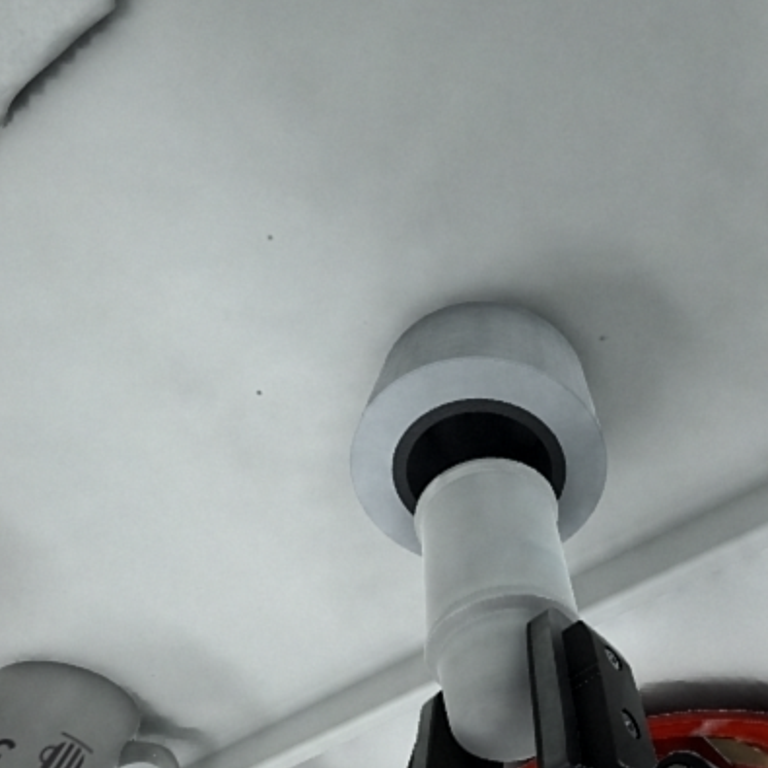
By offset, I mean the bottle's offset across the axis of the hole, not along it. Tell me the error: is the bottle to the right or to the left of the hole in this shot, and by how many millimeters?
To the right, 2.9 millimeters

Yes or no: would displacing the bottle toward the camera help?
Yes

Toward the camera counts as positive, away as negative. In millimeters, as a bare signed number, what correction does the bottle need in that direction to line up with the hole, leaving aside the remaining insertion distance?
10.2

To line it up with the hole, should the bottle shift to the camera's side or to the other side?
the camera's side

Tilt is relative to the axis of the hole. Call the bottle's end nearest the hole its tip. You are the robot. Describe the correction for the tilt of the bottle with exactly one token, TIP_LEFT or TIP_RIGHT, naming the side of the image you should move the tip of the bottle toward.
TIP_RIGHT
